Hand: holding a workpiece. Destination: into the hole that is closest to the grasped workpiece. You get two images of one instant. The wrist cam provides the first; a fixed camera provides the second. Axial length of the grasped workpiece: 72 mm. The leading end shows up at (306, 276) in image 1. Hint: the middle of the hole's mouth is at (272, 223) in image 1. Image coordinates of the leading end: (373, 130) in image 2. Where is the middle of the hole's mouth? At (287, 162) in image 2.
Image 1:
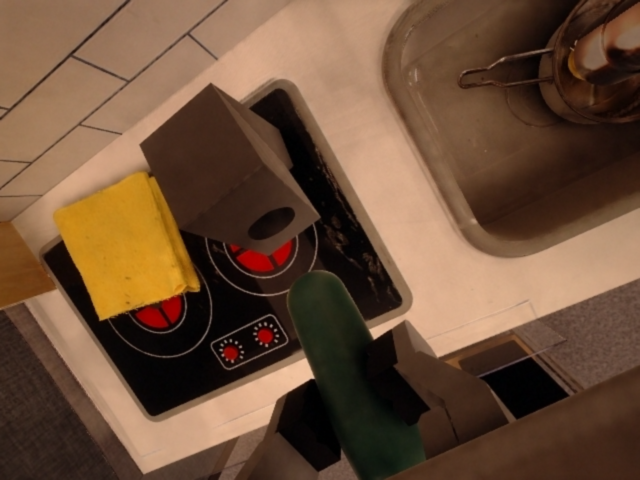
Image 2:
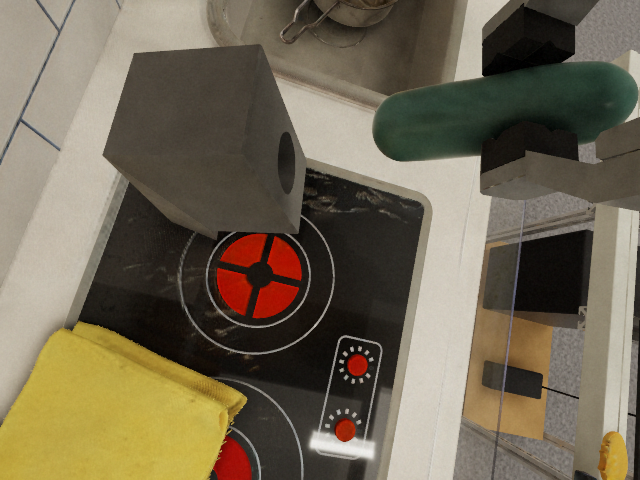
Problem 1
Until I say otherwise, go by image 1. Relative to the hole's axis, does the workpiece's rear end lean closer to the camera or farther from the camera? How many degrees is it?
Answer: 13° closer

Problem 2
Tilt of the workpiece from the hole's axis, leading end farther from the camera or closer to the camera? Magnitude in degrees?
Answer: 13° farther

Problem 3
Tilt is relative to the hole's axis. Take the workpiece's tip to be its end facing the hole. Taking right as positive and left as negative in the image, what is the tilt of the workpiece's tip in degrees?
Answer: 6°

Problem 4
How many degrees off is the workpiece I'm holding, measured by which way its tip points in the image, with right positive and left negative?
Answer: 6°

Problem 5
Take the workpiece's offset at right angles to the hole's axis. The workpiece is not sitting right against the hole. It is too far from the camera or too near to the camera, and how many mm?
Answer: Too near to the camera, by 14.9 mm.

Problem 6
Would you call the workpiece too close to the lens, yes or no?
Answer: Yes
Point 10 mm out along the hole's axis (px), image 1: (282, 240)
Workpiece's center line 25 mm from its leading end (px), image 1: (333, 333)
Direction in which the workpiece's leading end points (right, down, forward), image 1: [-0.41, -0.75, 0.52]
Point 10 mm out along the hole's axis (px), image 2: (311, 162)
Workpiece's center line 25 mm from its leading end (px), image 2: (448, 121)
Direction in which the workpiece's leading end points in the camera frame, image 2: [-0.91, -0.01, 0.41]
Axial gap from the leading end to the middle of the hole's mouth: 34.8 mm
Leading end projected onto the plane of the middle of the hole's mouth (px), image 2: (278, 132)
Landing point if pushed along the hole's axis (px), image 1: (266, 210)
